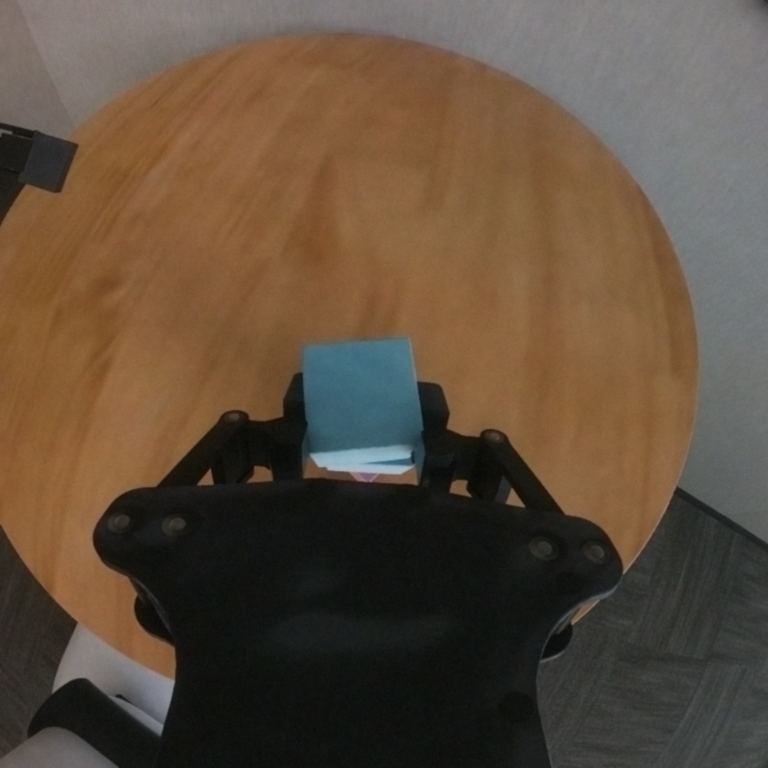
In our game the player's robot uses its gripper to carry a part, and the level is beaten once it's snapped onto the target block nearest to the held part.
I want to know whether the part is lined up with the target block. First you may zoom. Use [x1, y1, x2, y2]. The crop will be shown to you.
[250, 330, 450, 530]
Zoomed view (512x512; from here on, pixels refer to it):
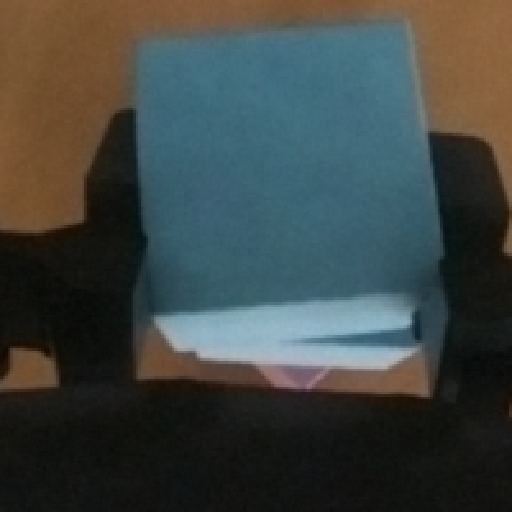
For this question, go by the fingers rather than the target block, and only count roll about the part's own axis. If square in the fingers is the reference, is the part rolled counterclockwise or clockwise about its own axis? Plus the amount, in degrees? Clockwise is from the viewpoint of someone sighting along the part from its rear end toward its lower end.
Counterclockwise, 10.1°
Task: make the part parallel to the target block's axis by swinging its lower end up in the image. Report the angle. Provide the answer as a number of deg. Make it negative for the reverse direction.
0.4
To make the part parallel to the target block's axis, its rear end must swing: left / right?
Right
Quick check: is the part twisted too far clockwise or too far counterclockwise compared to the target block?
counterclockwise
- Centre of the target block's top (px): (311, 231)
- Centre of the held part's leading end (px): (279, 227)
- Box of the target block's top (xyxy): [188, 115, 425, 350]
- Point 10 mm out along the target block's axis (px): (318, 213)
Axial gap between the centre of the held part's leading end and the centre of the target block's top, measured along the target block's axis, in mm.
Unclear from nearly end-on: roughly 0 to 11 mm. A side view would help.
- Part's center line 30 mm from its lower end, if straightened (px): (294, 162)
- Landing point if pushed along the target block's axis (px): (278, 230)
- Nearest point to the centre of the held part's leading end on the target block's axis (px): (312, 228)
